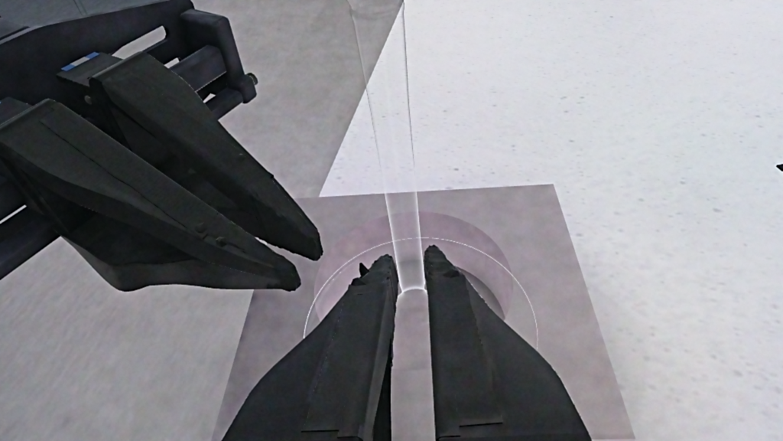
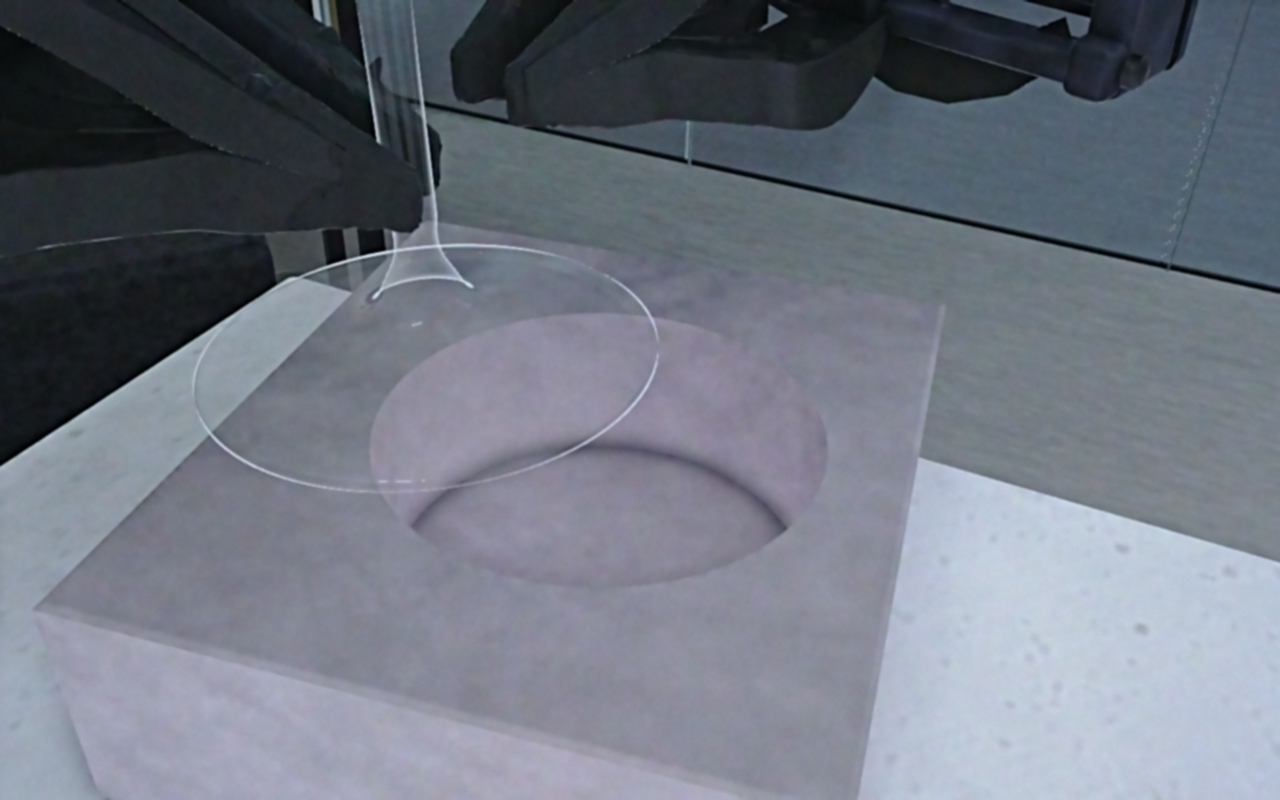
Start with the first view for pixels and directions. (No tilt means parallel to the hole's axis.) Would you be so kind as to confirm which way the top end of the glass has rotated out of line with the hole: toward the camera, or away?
Toward
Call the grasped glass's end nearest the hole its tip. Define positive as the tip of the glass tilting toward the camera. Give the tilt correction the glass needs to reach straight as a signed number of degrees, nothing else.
3
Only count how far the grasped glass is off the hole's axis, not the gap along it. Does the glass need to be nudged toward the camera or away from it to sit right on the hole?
Away from it
